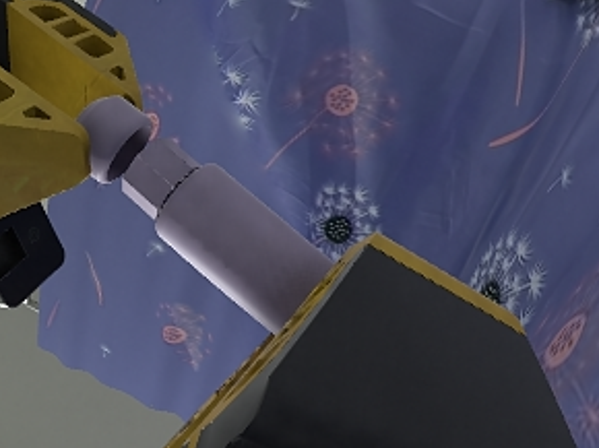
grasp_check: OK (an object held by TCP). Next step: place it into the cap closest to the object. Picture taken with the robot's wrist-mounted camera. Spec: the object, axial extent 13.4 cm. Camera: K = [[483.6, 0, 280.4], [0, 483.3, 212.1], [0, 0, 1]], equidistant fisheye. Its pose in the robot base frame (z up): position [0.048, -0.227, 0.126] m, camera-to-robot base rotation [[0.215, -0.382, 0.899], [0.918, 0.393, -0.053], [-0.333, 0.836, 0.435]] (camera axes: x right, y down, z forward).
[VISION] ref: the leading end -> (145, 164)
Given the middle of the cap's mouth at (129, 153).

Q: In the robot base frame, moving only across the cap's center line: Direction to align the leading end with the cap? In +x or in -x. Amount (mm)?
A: 8.4 mm +x

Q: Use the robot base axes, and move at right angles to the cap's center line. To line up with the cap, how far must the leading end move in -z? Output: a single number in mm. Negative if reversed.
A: -5.3

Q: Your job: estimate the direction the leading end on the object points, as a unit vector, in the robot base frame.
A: [0.14, -0.96, -0.25]

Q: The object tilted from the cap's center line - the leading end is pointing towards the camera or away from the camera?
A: Away

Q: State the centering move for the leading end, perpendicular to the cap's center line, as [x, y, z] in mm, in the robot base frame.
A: [8.4, -1.1, 5.3]

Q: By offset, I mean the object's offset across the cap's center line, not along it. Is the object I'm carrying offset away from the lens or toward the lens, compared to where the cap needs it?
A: It's offset toward the lens.

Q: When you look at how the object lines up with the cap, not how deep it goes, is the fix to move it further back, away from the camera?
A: Yes

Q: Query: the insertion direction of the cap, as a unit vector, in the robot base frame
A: [0.03, -0.97, -0.25]

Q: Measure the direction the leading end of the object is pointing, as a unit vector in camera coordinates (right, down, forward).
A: [-0.77, -0.64, 0.06]

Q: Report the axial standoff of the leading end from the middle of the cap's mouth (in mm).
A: 7.9

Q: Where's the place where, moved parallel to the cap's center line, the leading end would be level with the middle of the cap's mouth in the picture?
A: (120, 145)

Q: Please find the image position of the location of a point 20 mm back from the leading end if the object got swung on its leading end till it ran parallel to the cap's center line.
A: (210, 213)
